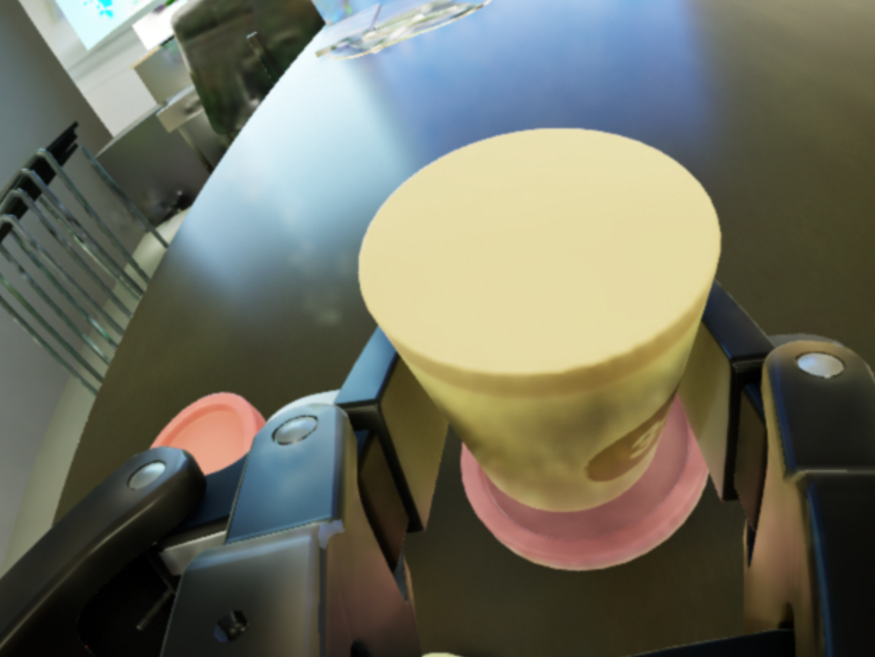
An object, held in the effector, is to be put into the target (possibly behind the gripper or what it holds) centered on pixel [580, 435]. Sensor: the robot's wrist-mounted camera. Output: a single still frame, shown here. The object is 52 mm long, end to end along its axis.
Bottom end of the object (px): [565, 424]
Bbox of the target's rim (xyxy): [479, 350, 690, 539]
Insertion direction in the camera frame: [0.30, 0.56, 0.77]
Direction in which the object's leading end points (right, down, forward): [0.17, 0.52, 0.84]
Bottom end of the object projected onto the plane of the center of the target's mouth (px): [571, 439]

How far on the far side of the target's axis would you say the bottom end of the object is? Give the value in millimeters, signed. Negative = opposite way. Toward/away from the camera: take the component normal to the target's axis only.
0.0

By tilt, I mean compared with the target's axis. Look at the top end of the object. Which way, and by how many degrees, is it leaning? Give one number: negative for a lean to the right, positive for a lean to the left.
-7°

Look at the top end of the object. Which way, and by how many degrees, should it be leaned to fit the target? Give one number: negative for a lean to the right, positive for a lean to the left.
+7°

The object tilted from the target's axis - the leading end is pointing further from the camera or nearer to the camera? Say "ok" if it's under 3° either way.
Further
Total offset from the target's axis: 2.0 mm
